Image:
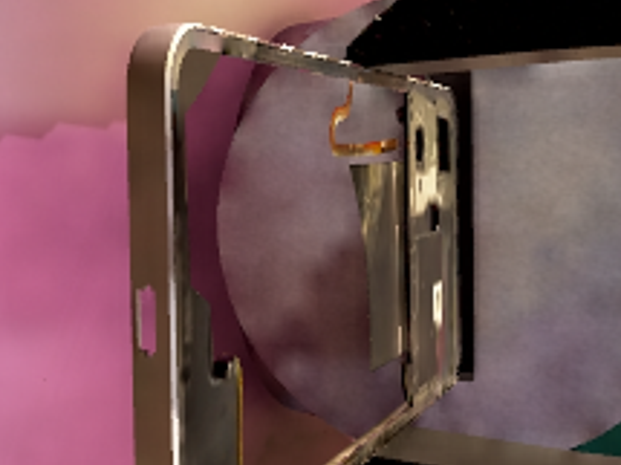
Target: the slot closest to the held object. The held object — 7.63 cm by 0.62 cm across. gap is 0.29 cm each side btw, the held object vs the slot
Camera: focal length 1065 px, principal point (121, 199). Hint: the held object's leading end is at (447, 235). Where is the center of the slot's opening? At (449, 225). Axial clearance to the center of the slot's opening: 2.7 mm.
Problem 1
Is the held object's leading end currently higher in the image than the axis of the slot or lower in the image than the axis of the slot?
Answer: lower

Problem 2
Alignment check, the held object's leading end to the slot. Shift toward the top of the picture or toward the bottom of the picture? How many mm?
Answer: 2 mm up

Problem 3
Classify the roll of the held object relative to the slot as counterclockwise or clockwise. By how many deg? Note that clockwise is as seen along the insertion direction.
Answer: 0°

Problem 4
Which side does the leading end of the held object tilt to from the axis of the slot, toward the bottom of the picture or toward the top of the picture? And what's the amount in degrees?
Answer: 1° up
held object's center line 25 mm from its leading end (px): (424, 242)
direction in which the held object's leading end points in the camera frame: [0.49, -0.03, 0.87]
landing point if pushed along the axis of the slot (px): (448, 235)
